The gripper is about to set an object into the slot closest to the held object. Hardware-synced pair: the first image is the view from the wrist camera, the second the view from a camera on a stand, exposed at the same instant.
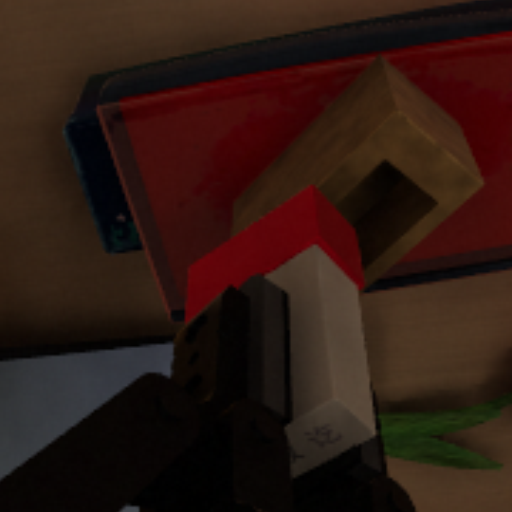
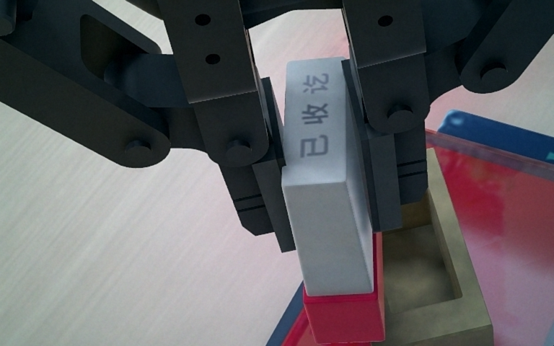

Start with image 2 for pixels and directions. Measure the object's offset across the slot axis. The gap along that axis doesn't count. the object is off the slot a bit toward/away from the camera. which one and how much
toward, 12.8 mm

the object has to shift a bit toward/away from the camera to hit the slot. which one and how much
away, 12.8 mm

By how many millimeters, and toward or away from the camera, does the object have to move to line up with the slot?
12.8 mm away from the camera.

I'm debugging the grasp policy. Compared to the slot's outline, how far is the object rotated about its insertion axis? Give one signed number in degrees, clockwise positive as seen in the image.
11°

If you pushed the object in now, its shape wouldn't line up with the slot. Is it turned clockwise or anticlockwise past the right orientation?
It's turned clockwise past it.

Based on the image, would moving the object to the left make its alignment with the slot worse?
Yes

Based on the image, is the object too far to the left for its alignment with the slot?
Yes
